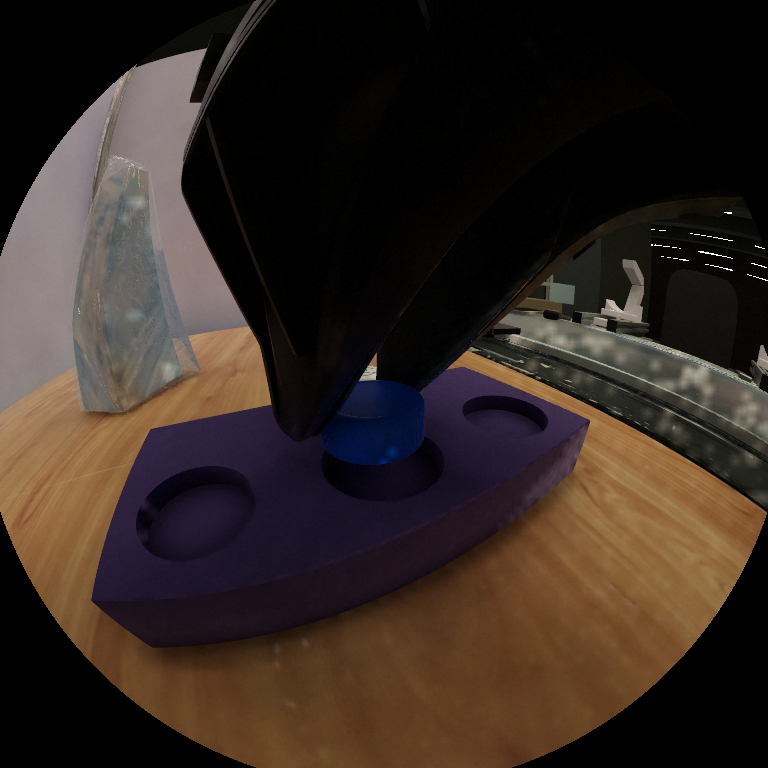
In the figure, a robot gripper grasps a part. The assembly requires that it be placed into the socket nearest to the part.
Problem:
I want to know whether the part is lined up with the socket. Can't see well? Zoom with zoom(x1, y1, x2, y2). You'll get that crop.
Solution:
zoom(220, 380, 450, 610)
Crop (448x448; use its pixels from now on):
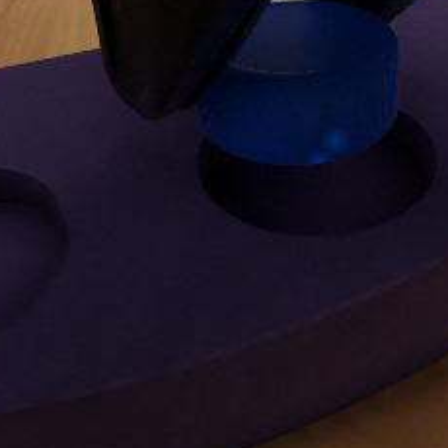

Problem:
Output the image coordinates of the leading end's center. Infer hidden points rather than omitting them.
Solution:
(297, 105)

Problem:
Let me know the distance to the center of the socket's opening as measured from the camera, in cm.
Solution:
8.3 cm

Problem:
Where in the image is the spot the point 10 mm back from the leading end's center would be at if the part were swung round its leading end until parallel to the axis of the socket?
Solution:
(295, 45)

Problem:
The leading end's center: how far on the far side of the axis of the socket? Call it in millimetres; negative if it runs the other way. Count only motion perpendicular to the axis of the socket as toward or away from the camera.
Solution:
+4.0

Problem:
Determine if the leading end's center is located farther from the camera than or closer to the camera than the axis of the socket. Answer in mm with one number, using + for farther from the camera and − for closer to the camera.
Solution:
+4.0

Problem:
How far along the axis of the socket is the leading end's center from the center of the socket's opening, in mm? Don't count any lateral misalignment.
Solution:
5.9 mm

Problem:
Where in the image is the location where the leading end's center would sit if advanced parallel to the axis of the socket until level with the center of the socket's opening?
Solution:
(298, 137)

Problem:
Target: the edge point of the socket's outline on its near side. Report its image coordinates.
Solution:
(321, 236)

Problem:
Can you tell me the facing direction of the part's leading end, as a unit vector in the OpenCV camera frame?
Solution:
[0.02, 0.93, 0.36]

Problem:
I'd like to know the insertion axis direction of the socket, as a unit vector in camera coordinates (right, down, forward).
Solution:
[0.01, 0.93, 0.36]

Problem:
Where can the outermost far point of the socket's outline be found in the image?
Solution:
(313, 92)

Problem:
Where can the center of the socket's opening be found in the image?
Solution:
(316, 151)

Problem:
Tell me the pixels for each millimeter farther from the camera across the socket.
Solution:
3.9
